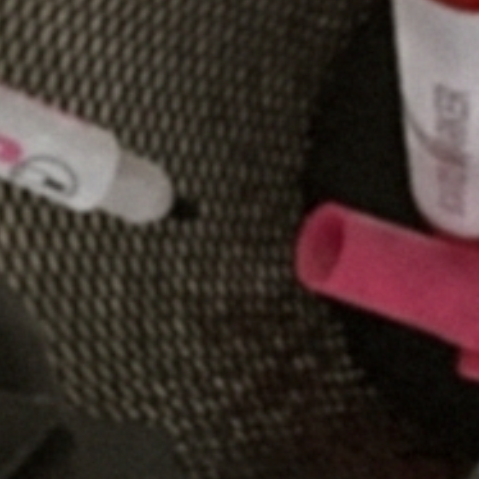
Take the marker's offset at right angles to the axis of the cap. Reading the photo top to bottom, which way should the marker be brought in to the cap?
Toward the top

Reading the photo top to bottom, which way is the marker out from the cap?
Toward the bottom

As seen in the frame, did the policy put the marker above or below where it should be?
Below

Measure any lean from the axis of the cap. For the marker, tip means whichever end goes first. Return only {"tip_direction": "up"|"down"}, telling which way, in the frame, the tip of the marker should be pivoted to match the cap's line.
{"tip_direction": "up"}

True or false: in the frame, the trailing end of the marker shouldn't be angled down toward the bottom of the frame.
False

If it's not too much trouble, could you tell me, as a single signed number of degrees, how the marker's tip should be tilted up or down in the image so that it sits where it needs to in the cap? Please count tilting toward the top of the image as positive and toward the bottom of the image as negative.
+4°
